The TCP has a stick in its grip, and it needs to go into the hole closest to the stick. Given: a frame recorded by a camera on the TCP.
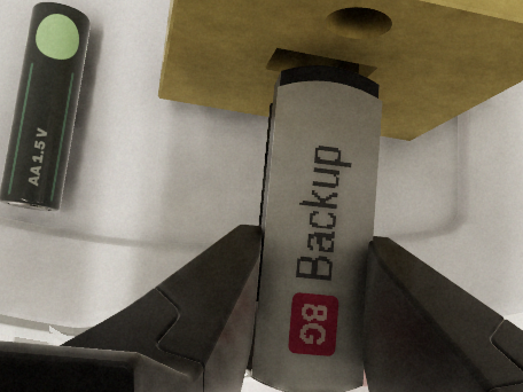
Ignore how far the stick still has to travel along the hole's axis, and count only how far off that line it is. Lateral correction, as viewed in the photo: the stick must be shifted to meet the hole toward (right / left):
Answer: Left

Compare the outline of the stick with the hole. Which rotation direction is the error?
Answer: Counterclockwise

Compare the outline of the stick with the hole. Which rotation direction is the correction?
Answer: Clockwise

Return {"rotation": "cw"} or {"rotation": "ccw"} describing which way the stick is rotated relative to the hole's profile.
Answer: {"rotation": "ccw"}

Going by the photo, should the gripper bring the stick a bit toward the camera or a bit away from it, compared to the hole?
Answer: A bit away from the camera, 5 mm.

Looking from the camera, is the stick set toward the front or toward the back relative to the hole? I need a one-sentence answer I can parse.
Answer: It is set toward the front.

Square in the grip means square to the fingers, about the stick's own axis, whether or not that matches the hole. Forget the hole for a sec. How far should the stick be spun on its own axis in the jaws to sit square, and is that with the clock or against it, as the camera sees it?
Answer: 7 degrees against the clock

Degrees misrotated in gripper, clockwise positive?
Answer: +7°

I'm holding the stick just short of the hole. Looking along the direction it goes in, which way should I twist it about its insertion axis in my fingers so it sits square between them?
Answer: Counterclockwise
